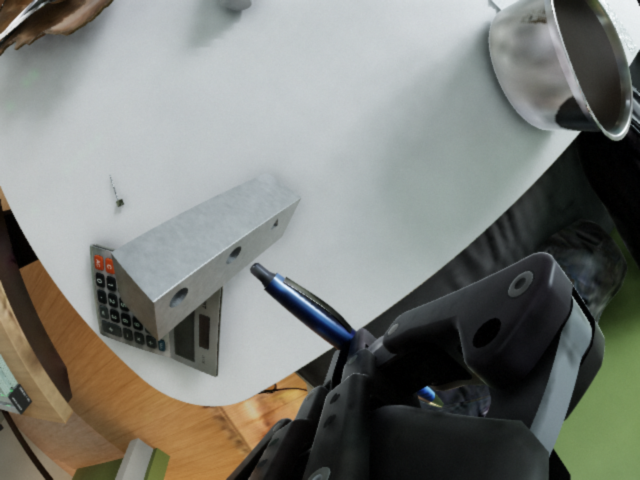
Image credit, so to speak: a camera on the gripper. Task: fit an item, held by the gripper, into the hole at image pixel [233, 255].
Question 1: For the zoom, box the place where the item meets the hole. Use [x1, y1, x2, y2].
[170, 170, 340, 340]
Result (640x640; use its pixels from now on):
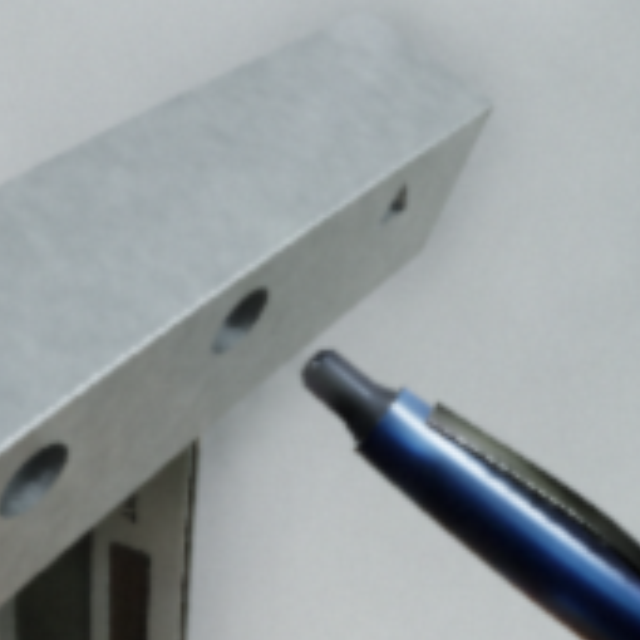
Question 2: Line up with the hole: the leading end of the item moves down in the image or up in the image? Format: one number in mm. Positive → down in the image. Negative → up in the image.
1.8
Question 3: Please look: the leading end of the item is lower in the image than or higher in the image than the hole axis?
Higher
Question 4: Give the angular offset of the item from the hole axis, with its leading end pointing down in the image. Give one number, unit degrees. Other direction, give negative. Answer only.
-1
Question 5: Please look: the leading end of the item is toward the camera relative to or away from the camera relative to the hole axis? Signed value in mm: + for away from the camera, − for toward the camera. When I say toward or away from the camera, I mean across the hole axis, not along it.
-18.9
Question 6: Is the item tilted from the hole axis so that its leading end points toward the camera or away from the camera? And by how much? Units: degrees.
13 degrees toward
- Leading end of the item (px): [308, 359]
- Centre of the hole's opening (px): [240, 321]
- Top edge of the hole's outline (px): [266, 288]
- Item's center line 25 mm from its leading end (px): [467, 488]
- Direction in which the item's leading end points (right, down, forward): [-0.76, -0.64, -0.11]
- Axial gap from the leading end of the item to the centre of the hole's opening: 16.1 mm
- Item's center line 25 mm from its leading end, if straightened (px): [471, 487]
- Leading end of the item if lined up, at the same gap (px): [326, 391]
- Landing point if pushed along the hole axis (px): [212, 280]
